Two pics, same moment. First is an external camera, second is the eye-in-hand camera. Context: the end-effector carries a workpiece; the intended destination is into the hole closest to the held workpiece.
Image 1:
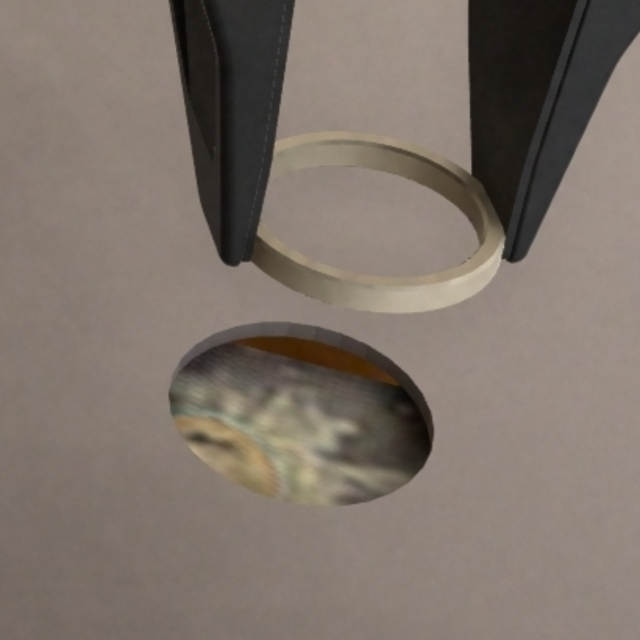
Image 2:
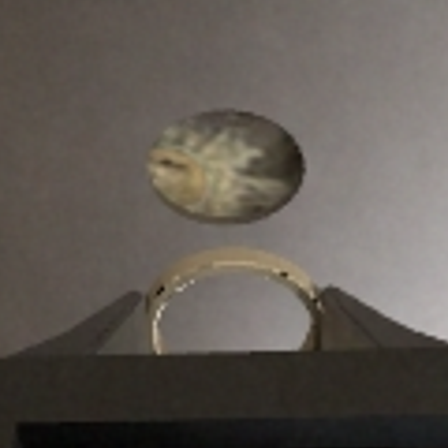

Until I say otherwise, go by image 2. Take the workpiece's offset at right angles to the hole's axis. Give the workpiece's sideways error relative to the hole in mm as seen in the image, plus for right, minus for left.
+0.8 mm

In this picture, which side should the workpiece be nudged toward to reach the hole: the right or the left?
It should be nudged toward the left.

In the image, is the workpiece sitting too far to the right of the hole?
Yes

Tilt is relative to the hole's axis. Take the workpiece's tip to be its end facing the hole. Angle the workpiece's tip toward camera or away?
toward

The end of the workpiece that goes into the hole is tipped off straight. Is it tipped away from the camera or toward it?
away

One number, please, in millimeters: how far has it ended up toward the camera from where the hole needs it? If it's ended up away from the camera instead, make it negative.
-2.7 mm

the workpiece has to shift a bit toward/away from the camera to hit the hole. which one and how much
toward, 2.7 mm

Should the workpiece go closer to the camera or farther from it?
Closer
